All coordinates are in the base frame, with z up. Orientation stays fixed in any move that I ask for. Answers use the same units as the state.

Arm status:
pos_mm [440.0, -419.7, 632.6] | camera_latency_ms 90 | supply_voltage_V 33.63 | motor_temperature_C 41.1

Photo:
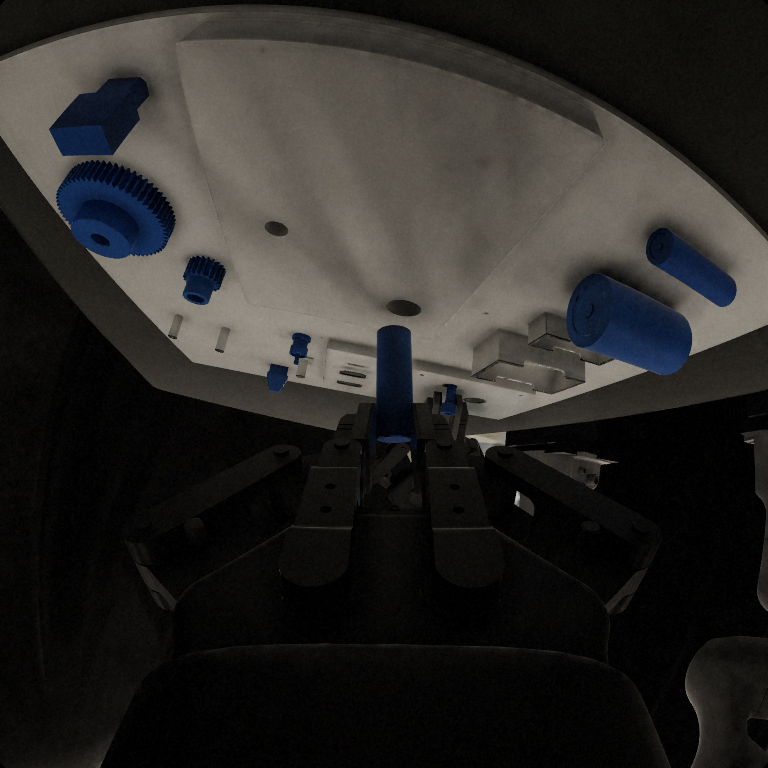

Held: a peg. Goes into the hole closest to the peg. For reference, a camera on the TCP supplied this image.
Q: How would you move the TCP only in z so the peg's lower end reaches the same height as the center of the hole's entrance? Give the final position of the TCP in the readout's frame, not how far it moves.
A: [440.0, -419.7, 619.8]
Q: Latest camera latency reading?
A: 90 ms
